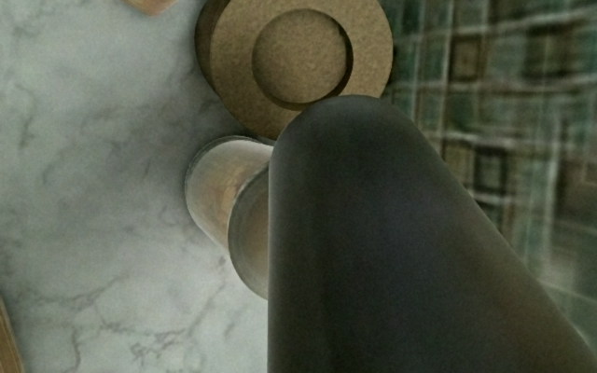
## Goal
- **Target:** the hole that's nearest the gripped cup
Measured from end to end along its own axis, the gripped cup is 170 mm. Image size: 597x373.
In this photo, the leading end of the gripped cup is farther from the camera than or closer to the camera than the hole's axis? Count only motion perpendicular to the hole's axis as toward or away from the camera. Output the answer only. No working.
Closer

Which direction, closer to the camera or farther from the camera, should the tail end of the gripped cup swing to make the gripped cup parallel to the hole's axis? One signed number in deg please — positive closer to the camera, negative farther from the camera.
-1

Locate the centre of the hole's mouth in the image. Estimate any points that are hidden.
(302, 62)

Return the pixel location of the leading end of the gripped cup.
(347, 169)

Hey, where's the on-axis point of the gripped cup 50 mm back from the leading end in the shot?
(371, 238)

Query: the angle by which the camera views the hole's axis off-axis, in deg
22°

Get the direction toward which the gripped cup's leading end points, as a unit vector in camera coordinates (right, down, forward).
[-0.10, -0.53, 0.84]

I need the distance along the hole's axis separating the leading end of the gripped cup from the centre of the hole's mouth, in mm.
173.3 mm

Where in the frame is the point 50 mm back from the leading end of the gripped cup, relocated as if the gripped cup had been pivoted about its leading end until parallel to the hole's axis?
(372, 239)

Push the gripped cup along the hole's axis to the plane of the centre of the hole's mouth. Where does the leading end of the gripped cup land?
(301, 41)
